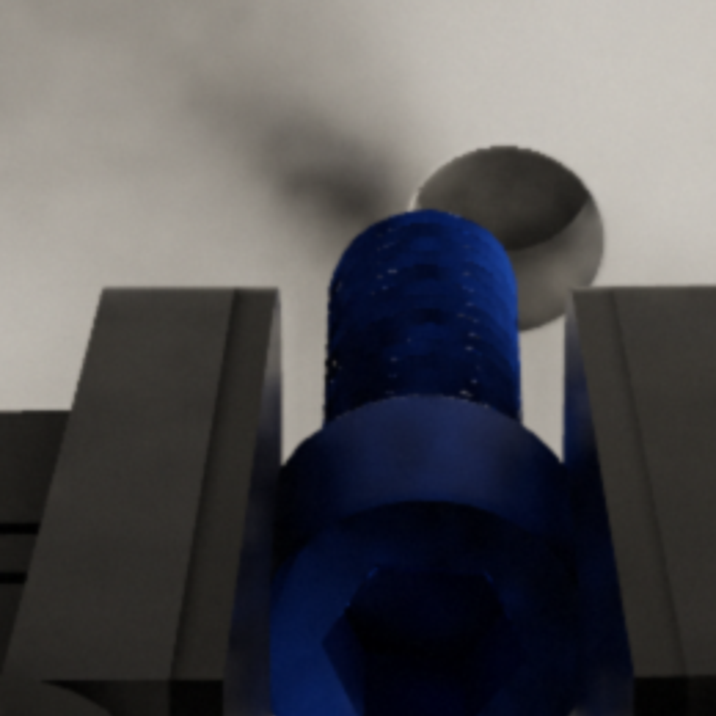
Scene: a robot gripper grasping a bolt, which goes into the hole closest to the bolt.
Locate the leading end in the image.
(423, 291)
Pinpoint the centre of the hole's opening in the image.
(503, 241)
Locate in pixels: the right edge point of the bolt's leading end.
(518, 291)
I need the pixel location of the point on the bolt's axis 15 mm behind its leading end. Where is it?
(423, 466)
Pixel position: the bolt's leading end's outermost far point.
(422, 375)
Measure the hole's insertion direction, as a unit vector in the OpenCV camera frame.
[-0.03, -0.25, 0.97]
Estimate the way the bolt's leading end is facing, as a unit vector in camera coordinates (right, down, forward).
[-0.04, -0.32, 0.95]
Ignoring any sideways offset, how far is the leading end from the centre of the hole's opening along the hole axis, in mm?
5.6 mm
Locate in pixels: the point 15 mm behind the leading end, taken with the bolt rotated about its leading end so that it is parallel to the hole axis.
(417, 442)
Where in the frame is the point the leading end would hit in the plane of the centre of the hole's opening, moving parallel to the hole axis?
(425, 241)
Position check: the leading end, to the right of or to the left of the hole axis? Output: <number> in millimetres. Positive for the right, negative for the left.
-3.5
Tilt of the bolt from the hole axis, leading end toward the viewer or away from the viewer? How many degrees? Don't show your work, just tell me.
toward, 4°
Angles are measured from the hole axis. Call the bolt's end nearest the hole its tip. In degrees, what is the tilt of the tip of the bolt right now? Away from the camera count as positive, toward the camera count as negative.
-4°
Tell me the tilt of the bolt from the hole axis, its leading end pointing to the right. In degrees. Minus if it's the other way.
-1
